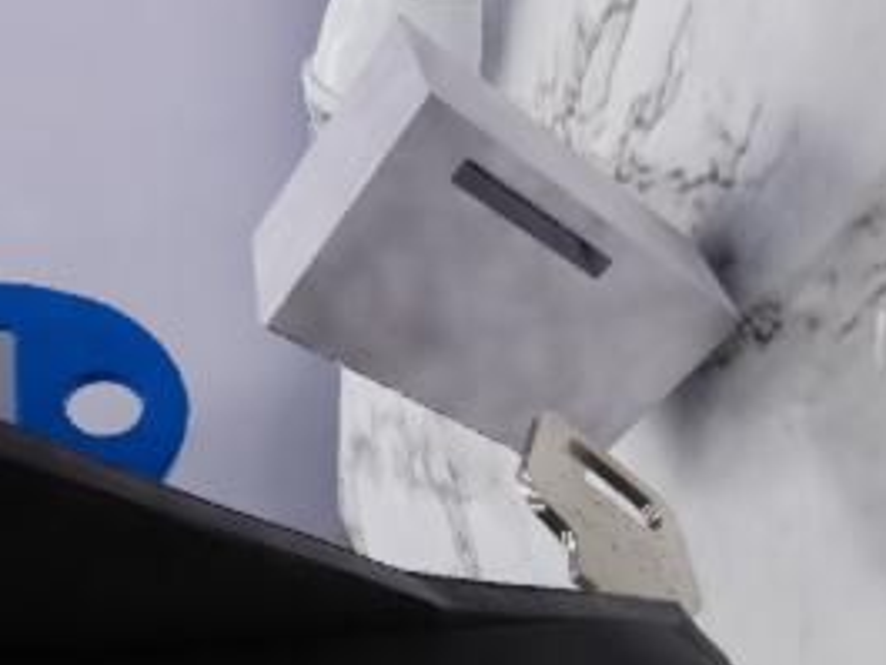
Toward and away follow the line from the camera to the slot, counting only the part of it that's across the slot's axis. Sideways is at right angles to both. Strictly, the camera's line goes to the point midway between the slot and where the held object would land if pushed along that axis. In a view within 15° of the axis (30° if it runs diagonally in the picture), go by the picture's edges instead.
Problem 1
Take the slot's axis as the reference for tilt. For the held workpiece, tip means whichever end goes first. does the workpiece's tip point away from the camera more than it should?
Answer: yes
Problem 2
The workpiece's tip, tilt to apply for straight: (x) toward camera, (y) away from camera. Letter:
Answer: x
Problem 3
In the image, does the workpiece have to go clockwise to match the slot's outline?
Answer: No.
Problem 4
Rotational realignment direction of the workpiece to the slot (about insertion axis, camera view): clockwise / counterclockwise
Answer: counterclockwise
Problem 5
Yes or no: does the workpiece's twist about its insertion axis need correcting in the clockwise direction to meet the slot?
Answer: No
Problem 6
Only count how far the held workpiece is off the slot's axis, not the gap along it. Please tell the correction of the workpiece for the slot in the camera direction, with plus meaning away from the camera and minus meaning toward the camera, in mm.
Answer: -11 mm
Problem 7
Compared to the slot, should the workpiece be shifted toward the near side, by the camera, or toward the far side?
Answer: Toward the near side, 11 mm.
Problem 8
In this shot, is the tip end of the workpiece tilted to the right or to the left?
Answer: It's tilted to the right.
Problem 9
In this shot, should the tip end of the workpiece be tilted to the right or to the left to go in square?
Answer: It should be tilted to the left.
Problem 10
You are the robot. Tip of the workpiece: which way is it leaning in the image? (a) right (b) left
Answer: a
